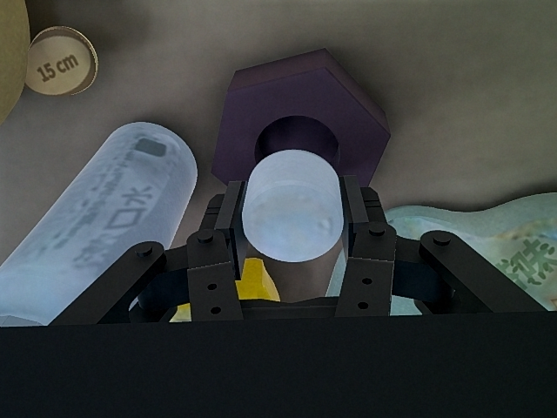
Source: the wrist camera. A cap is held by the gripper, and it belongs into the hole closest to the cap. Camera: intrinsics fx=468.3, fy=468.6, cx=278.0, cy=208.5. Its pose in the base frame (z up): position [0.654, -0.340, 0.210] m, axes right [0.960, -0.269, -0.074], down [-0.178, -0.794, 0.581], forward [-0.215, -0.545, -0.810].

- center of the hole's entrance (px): (297, 155)
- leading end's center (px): (294, 189)
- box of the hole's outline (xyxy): [254, 115, 339, 191]
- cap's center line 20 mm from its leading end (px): (292, 218)
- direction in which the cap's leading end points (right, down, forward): [0.06, -0.58, 0.81]
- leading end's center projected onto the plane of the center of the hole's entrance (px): (296, 158)
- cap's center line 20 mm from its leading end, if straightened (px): (291, 218)

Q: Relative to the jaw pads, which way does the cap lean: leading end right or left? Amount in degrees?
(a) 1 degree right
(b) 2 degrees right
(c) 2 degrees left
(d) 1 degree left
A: b

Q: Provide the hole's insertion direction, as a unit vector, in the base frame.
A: [0.00, 0.00, -1.00]

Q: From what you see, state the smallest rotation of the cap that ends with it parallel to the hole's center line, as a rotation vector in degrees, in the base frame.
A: [0, -1, 0]

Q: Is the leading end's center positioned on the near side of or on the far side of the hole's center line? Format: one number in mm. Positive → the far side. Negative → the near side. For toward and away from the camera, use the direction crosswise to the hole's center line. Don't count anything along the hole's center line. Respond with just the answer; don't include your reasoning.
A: 2
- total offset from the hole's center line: 2 mm
